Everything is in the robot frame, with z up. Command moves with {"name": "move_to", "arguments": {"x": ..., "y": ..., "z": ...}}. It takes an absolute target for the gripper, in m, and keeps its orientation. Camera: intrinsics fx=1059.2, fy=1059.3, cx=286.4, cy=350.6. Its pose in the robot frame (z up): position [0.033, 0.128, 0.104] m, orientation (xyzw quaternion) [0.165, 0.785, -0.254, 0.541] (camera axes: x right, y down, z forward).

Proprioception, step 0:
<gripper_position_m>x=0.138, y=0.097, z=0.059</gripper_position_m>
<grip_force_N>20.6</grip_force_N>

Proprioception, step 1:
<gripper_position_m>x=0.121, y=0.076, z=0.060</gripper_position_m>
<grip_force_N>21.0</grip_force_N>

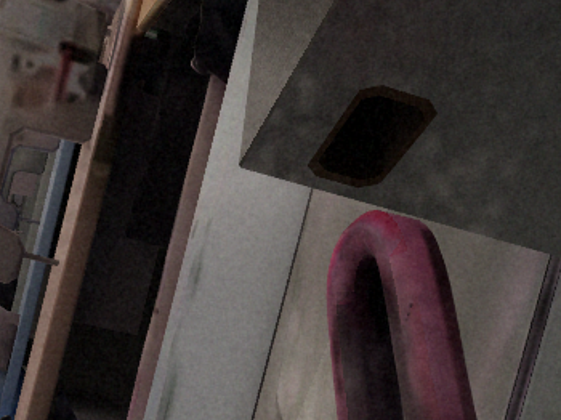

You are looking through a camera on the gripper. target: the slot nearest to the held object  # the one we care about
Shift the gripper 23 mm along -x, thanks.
{"name": "move_to", "arguments": {"x": 0.098, "y": 0.076, "z": 0.060}}
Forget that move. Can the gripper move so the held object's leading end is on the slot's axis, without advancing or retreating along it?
{"name": "move_to", "arguments": {"x": 0.127, "y": 0.075, "z": 0.059}}
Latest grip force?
21.0 N
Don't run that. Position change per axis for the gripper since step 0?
x=-0.017, y=-0.021, z=0.001
